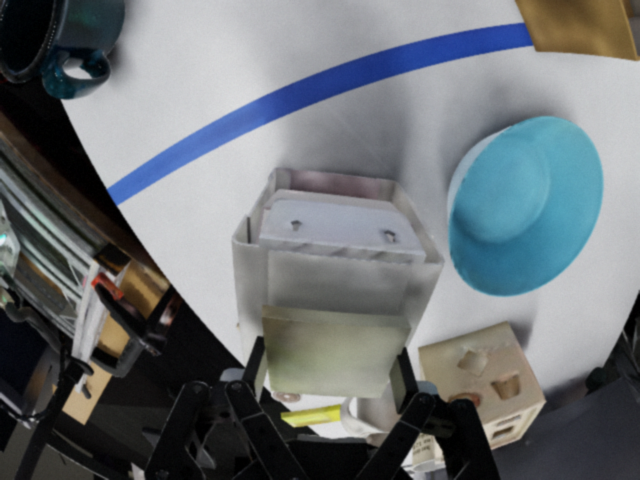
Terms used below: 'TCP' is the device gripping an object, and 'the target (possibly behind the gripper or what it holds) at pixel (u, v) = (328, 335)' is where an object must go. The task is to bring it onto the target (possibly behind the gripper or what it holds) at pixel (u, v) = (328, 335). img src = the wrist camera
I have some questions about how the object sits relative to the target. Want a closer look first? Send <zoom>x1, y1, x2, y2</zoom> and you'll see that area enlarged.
<zoom>220, 200, 460, 440</zoom>
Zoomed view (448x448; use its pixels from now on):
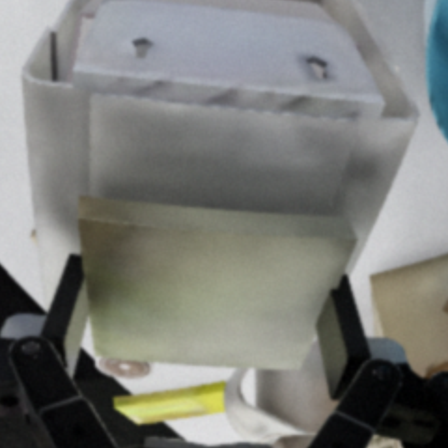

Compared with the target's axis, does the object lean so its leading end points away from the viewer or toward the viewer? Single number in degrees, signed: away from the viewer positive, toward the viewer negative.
-1

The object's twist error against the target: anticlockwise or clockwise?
The twist error is anticlockwise.

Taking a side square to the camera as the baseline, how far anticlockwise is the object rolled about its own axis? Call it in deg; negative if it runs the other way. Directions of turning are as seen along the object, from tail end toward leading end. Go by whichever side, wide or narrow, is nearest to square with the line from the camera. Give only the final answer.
-4

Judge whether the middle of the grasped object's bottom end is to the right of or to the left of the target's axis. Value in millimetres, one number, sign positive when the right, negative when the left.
1

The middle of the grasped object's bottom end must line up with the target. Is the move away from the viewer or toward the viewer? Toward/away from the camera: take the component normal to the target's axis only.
toward

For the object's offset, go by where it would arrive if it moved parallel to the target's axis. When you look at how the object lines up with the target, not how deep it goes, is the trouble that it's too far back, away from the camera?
Yes
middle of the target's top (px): [201, 253]
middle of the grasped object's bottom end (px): [204, 288]
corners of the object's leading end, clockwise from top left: [78, 194], [349, 210], [293, 349], [94, 339]
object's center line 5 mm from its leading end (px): [204, 300]
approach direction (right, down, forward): [0.03, -0.52, 0.85]
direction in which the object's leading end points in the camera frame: [0.03, -0.54, 0.84]
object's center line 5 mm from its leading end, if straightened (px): [204, 300]
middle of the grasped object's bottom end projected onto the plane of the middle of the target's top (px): [204, 278]
